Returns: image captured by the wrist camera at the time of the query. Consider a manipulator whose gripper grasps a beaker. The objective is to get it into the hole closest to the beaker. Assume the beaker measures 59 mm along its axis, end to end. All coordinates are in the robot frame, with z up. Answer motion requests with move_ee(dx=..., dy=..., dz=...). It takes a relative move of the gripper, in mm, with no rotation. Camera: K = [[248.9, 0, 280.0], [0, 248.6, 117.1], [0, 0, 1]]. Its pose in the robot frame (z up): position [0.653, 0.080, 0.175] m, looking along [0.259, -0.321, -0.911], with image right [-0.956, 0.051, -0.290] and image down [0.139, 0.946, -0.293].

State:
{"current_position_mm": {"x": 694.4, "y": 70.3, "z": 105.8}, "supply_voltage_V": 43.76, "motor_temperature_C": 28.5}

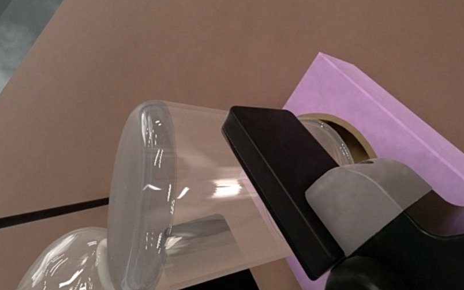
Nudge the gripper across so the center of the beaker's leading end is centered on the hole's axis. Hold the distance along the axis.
move_ee(dx=0.7, dy=0.6, dz=-0.5)
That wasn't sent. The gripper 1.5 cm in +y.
move_ee(dx=0.0, dy=15.0, dz=0.0)
